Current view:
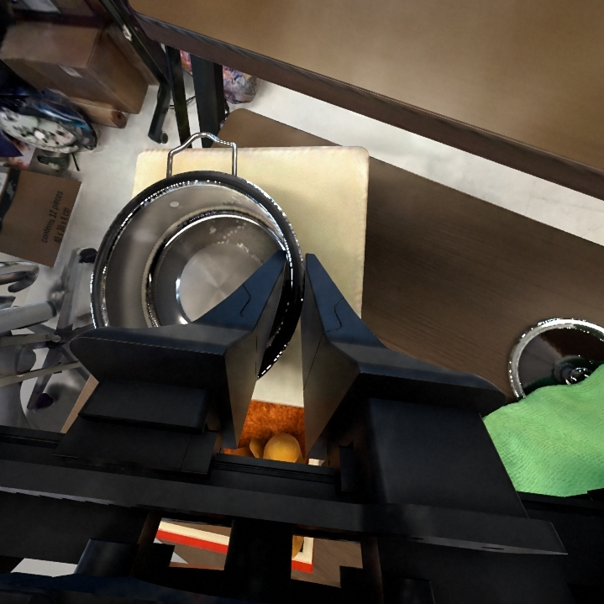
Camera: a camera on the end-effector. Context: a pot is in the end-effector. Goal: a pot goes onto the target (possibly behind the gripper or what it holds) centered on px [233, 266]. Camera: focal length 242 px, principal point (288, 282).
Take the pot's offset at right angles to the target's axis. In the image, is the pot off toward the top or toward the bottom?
Bottom
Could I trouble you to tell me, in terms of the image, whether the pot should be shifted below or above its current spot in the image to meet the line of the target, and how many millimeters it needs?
Above, 13.3 mm
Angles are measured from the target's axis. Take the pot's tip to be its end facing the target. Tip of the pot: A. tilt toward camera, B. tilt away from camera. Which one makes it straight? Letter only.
B
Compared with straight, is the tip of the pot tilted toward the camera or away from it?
The tip is tilted 3° toward the camera.
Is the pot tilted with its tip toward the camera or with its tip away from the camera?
It's tilted 3° with its tip toward the camera.
